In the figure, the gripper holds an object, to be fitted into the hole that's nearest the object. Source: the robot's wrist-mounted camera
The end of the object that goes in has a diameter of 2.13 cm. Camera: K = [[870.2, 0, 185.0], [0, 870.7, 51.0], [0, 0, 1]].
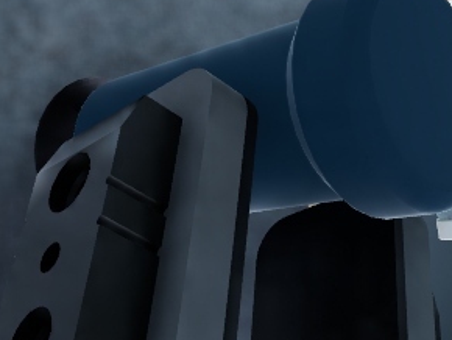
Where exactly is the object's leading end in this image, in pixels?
[132, 151]
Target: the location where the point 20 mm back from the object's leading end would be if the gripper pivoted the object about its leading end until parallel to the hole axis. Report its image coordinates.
[224, 140]
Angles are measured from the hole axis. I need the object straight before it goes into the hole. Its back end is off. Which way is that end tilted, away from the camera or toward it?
Away from the camera.
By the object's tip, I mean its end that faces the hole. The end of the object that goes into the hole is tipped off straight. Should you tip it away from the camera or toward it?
away
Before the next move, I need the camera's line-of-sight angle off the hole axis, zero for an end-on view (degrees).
34
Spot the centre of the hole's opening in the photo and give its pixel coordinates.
[102, 153]
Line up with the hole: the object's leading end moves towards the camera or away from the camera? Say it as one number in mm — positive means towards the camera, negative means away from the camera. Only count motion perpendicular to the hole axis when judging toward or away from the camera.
0
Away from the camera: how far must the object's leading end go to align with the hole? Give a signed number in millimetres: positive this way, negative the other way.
0
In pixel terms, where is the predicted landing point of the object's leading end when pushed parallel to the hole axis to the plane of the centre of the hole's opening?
[104, 155]
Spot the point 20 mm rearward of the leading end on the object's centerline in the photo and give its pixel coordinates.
[234, 128]
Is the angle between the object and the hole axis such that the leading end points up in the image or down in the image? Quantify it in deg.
4° down
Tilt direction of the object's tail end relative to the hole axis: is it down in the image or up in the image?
Up
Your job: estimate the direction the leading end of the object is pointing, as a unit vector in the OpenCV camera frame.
[-0.69, 0.23, 0.68]
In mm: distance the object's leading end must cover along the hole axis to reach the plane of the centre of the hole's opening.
7 mm
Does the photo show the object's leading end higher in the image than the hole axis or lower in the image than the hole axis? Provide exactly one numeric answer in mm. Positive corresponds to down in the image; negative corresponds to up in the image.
0
